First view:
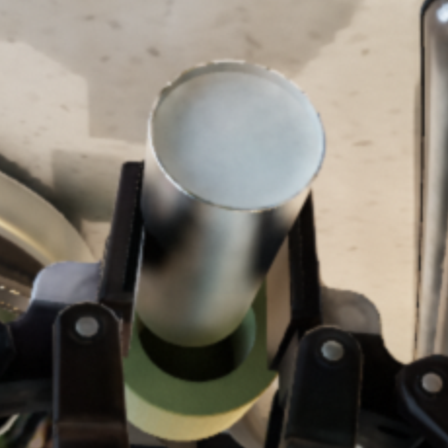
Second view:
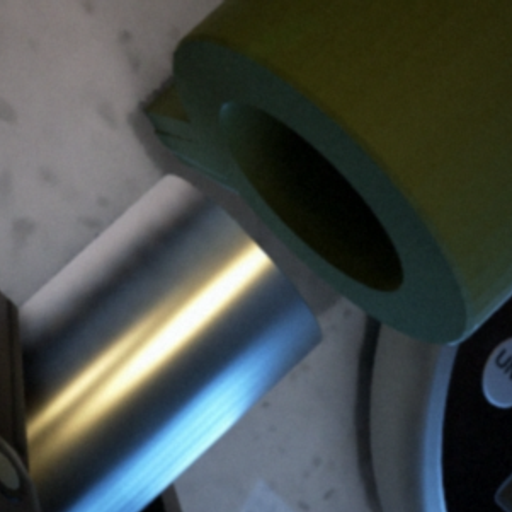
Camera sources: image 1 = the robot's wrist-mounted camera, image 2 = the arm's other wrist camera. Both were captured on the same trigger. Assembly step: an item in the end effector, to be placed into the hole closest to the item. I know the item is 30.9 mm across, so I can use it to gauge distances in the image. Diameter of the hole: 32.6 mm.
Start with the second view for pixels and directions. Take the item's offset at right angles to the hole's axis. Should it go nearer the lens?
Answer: Yes
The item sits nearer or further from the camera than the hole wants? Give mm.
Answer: Further, 6.6 mm.
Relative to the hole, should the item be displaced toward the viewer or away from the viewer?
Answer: Toward the viewer
